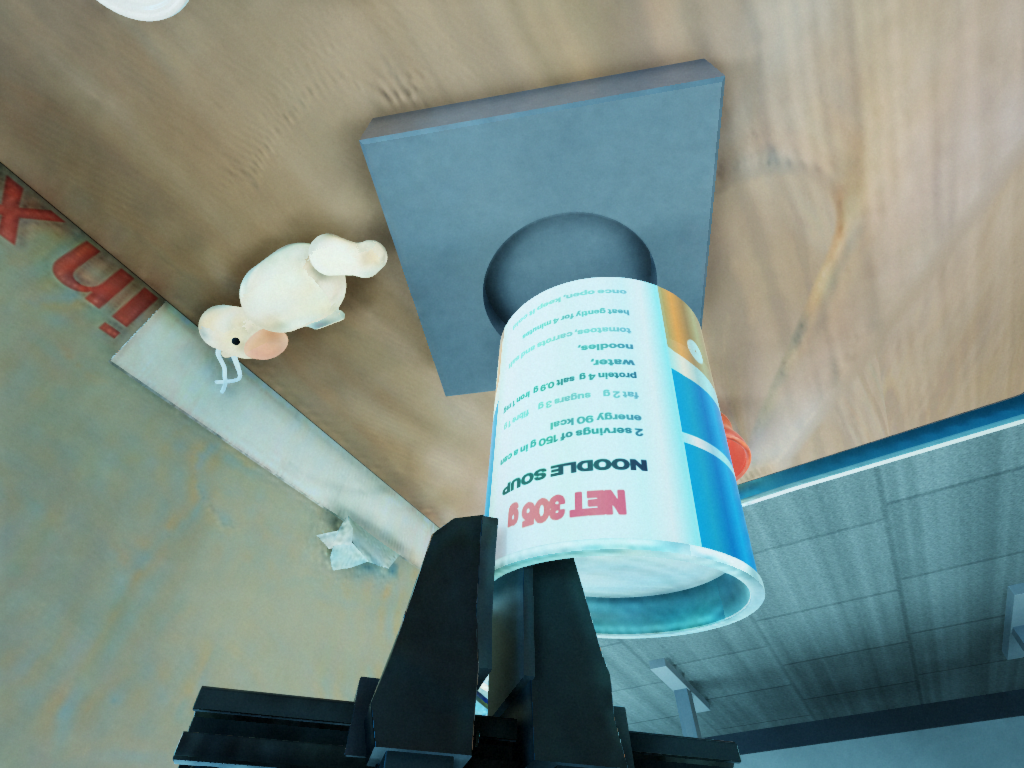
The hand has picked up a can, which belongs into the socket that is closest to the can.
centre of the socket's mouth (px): (569, 294)
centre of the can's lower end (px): (598, 352)
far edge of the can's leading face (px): (608, 409)
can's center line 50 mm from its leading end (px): (607, 493)
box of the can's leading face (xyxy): [500, 276, 701, 410]
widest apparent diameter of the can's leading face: 202 px
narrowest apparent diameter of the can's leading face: 134 px
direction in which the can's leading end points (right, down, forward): [0.05, -0.78, 0.62]
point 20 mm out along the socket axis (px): (574, 326)
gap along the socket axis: 3.62 cm
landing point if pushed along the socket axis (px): (586, 292)
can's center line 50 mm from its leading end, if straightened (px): (622, 476)
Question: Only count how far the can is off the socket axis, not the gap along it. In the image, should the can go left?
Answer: Yes
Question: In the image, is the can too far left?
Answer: No
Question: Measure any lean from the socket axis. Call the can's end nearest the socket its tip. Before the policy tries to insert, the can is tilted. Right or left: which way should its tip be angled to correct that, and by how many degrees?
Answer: Left, 5 degrees
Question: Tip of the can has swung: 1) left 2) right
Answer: 2
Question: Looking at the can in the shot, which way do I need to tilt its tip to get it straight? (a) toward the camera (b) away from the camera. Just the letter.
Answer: b
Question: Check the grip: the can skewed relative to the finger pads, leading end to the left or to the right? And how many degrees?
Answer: 0 degrees
